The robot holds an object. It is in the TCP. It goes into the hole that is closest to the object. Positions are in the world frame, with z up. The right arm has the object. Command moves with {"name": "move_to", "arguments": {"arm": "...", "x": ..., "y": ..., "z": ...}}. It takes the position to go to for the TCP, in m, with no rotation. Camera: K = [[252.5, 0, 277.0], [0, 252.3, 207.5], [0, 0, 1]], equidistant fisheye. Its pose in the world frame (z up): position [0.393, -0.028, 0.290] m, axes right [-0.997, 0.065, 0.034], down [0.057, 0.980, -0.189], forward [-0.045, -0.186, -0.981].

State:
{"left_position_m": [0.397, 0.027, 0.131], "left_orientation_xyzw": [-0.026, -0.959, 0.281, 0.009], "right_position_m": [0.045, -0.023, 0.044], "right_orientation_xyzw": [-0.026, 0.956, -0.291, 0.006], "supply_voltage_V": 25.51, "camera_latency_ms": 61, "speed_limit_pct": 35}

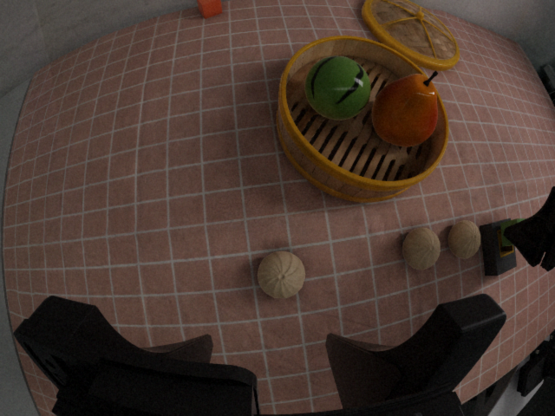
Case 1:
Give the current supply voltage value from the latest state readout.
25.51 V
